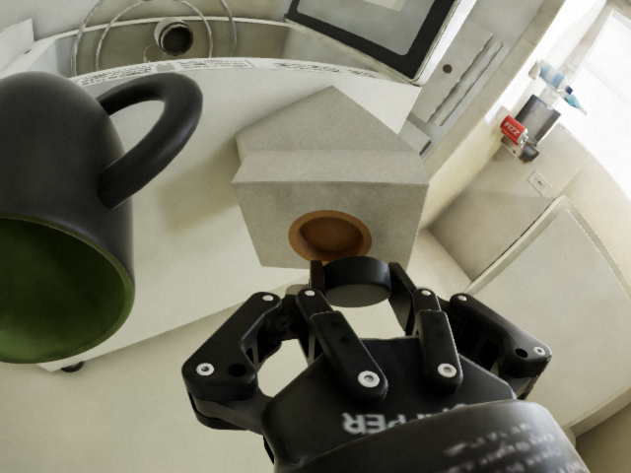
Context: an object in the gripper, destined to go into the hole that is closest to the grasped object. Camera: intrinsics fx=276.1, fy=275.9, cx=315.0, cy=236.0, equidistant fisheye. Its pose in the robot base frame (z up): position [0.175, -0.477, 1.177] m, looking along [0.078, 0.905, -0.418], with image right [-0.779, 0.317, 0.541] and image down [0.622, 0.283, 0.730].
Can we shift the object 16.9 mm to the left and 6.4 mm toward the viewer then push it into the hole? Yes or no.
No. Swing the object's tail end 6° to the left and 10° toward the viewer, pivoting on its leading end. Then make that move, and slide it straight in.
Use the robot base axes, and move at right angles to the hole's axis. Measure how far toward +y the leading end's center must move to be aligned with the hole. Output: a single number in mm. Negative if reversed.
-9.6
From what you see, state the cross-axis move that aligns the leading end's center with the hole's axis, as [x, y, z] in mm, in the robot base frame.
[9.5, -9.6, -11.9]
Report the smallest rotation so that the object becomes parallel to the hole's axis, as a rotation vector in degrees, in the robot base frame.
[10, 2, -5]
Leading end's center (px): [354, 271]
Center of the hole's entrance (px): [329, 241]
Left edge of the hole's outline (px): [296, 239]
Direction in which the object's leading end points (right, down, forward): [0.02, -0.84, 0.55]
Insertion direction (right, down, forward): [0.12, -0.73, 0.67]
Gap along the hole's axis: 17.7 mm
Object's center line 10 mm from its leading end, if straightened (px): [353, 285]
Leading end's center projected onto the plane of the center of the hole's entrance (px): [355, 249]
